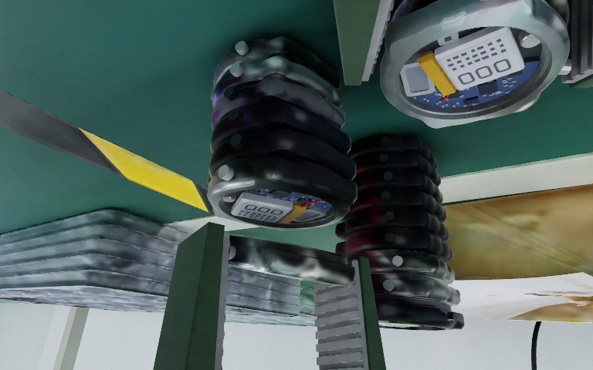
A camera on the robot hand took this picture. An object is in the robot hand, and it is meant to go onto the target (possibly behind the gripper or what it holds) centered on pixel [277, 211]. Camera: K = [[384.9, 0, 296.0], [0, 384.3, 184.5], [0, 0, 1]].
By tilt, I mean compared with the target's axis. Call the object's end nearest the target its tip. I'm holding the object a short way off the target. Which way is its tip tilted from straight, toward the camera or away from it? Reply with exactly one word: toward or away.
toward
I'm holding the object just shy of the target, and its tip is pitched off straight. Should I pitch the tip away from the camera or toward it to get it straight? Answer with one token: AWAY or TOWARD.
AWAY
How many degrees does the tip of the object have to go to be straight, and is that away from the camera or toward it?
11°, away from the camera
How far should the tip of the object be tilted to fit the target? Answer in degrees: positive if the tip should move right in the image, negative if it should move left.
-6°
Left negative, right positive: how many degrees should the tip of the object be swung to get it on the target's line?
-6°
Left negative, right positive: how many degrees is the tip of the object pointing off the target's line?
6°
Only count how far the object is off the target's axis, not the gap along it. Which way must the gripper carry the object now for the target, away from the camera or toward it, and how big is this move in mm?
Toward the camera, 10.9 mm.
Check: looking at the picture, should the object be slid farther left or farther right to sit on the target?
Farther left
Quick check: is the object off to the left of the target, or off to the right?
It's off to the right.
